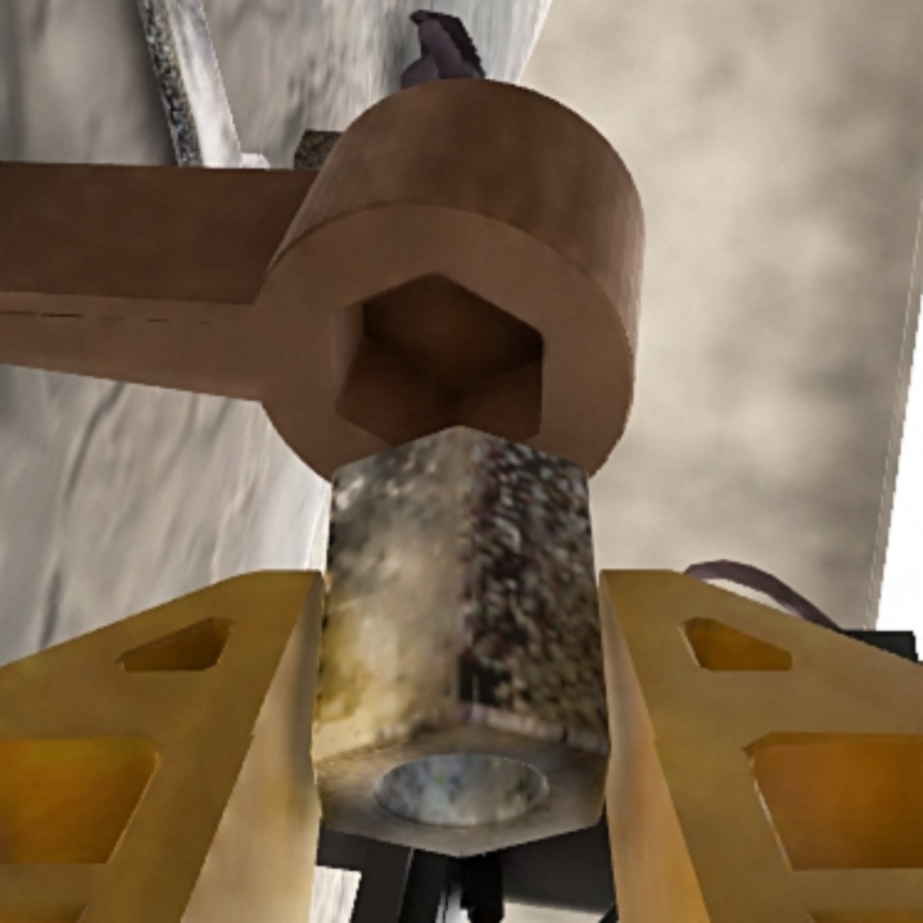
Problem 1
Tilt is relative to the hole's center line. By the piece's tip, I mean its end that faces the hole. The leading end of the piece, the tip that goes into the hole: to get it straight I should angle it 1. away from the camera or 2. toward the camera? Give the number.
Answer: 1

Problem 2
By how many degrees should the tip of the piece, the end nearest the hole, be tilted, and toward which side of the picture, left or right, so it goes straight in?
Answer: 12.3° to the right

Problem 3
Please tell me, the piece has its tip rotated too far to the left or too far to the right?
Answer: Too far to the left.

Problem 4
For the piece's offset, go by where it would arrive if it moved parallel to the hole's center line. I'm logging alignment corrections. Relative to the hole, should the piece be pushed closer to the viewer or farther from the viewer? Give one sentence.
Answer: It should be pushed farther from the viewer.

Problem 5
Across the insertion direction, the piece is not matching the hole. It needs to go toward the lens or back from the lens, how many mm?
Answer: Back from the lens, 5.2 mm.

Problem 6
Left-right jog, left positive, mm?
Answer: 4.5 mm

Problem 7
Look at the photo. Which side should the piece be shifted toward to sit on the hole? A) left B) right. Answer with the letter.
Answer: A
